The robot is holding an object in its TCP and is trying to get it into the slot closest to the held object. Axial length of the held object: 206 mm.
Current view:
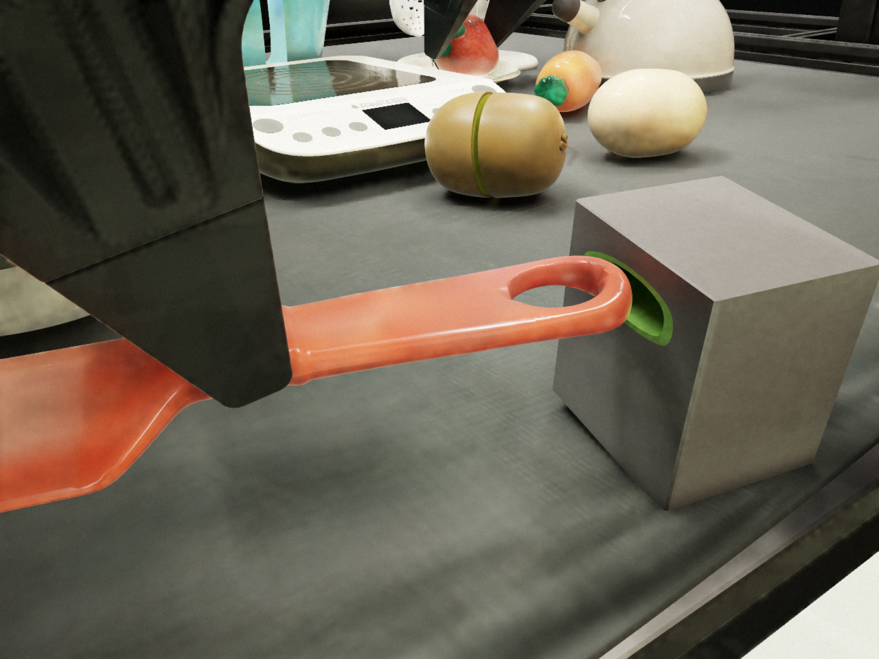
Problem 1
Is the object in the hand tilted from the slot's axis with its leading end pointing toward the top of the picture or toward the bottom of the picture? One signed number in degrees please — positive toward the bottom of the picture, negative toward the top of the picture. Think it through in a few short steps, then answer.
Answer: Leading end at (621, 283)
50 mm back along its center line: (377, 330)
If it were straight, that would be at (379, 333)
The difference has a component of 2.9 px toward the top of the picture
At about 5.71 px/mm, that's 2.9 / 5.71 = 0.5 mm
Its back end leans asin(0.5 / 50) = 1° that way, so its leading end points toward the bottom of the picture
=> +1
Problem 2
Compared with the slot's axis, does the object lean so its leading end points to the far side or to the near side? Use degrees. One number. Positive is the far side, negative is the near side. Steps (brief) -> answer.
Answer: Leading end at (621, 283)
50 mm back along its center line: (377, 330)
If it were straight, that would be at (379, 333)
The difference has a component of 1.8 px to the far side
At about 1.57 px/mm, that's 1.8 / 1.57 = 1.1 mm
Its back end leans asin(1.1 / 50) = 1° that way, so its leading end points to the near side
=> -1
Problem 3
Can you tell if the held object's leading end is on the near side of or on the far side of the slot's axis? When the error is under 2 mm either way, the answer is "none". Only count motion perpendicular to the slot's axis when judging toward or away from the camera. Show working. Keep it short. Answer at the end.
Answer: Leading end at (621, 283), slot at (624, 293)
Gap along the axis ≈ 3.3 mm
Pushed straight in, it lands at (635, 280)
Its miss has a component of 13.6 px to the near side
Scale that way ≈ 2.85 px/mm
Offset = 13.6 / 2.85 = 4.8 mm
=> near side
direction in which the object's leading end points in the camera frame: [0.93, -0.18, 0.32]
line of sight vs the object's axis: 58°
